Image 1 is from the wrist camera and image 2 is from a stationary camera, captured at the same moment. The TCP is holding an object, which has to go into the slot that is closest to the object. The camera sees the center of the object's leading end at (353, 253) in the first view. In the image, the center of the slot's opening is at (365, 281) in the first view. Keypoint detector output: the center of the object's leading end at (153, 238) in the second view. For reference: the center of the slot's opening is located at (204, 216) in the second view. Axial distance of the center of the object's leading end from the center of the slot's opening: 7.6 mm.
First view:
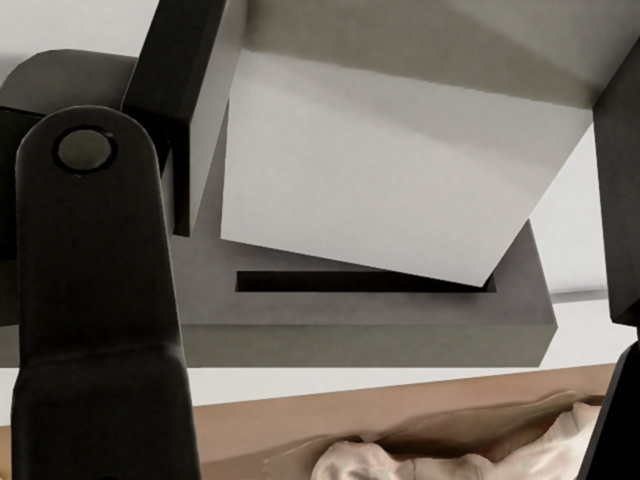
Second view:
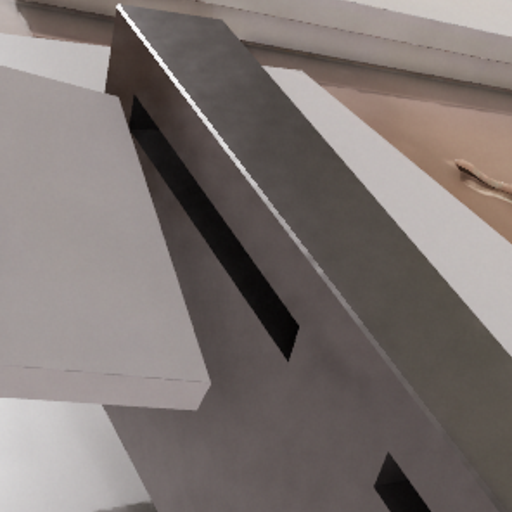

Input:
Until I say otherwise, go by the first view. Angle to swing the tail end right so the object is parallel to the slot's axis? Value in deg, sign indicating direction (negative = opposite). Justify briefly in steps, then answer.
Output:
Leading end at (353, 253)
50 mm back along its center line: (414, 80)
If it were straight, that would be at (373, 46)
The difference has a component of 43.5 px right
At about 6.63 px/mm, that's 43.5 / 6.63 = 6.6 mm
Its tail end leans asin(6.6 / 50) = 8° that way, so its leading end points left
Answer: -8
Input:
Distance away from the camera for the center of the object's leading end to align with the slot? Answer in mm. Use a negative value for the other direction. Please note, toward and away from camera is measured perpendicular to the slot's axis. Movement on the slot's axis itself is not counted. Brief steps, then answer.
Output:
The first view: leading end at (353, 253), slot at (365, 281)
The second view: leading end at (153, 238), slot at (204, 216)
Let g be the gap along the axis, d the offset away from the first view's camera, and s the offset to the right in the first view
s ≈ -3.2 mm
In the first view it looks 5.4 mm out along the axis: 0.61 g + 0.79 d + 0.01 s = 5.4
In the second view it looks 6.3 mm out along the axis: 0.91 g + 0.27 d + 0.31 s = 6.3
Solving: g = 7.7 mm, d = 0.9 mm
Answer: -0.9
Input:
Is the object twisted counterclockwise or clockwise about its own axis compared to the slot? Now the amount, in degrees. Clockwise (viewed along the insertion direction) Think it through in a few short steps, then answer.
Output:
Across its leading end, its midline runs from (223, 229) to (481, 277)
Matched to the slot, that would run from (220, 243) to (480, 262)
So it's rolled about 8° clockwise
Answer: 8° clockwise
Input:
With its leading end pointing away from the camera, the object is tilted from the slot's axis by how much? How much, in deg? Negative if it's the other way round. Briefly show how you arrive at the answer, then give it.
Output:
Leading end at (353, 253)
50 mm back along its center line: (414, 80)
If it were straight, that would be at (373, 46)
The difference has a component of 24.6 px toward the camera
At about 4.0 px/mm, that's 24.6 / 4.0 = 6.2 mm
Its tail end leans asin(6.2 / 50) = 7° that way, so its leading end points away from the camera
Answer: 7
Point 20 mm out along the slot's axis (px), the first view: (373, 218)
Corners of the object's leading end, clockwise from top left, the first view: (225, 219), (481, 267), (481, 287), (220, 238)
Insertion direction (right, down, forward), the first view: [-0.03, 0.65, 0.76]
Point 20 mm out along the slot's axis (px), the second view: (43, 213)
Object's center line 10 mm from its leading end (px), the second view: (70, 223)
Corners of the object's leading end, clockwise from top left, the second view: (118, 96), (211, 382), (196, 410), (108, 124)
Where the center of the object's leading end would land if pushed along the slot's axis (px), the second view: (211, 238)
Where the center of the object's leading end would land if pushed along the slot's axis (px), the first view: (351, 276)
